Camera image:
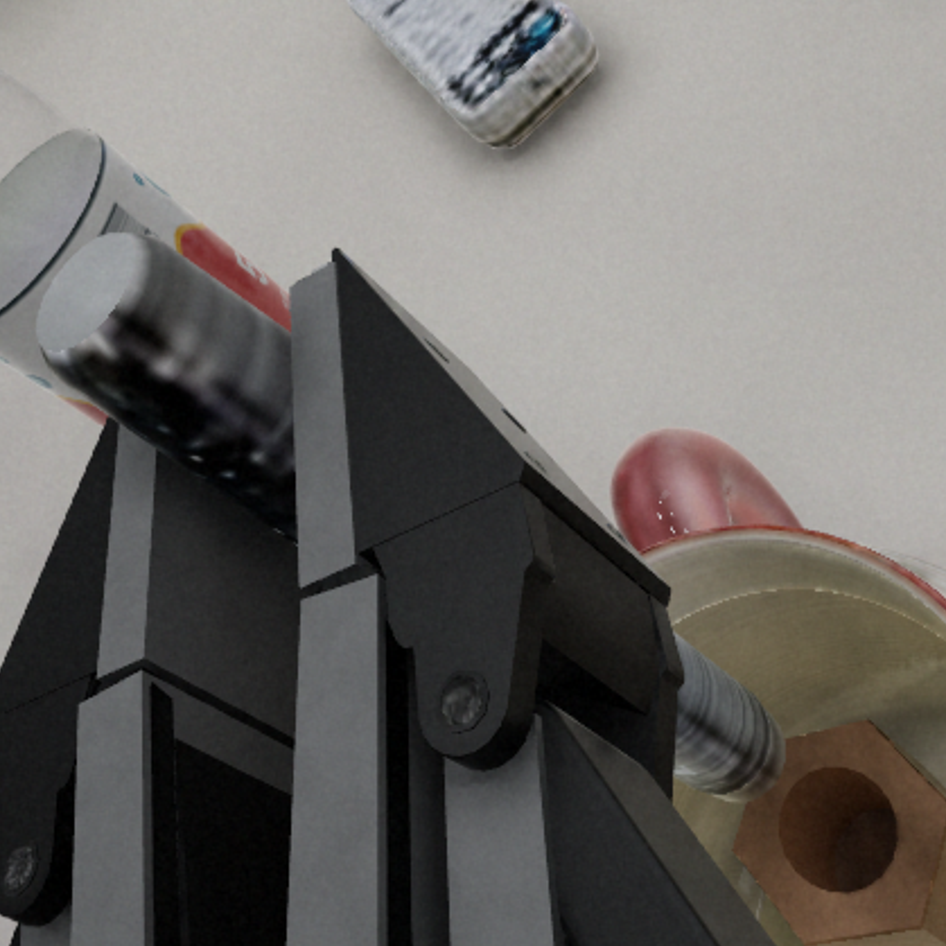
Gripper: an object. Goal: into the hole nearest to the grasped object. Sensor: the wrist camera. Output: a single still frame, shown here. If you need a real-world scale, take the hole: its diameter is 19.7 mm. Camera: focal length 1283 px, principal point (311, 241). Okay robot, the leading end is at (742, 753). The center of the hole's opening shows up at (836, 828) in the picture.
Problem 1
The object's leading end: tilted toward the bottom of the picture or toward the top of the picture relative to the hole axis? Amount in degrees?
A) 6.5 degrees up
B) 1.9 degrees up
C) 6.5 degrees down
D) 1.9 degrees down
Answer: B
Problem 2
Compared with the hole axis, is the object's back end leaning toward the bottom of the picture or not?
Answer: yes
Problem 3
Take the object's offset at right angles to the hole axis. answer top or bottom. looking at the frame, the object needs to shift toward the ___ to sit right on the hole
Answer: bottom
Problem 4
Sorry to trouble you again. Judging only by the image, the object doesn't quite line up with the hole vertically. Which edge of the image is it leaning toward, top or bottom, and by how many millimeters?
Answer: Top, 6.0 mm
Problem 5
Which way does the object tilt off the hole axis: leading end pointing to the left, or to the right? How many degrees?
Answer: left, 1.0 degrees
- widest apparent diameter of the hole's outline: 127 px
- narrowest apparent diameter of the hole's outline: 116 px
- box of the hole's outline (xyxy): [779, 766, 897, 892]
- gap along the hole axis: 22.9 mm
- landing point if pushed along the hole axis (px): (803, 798)
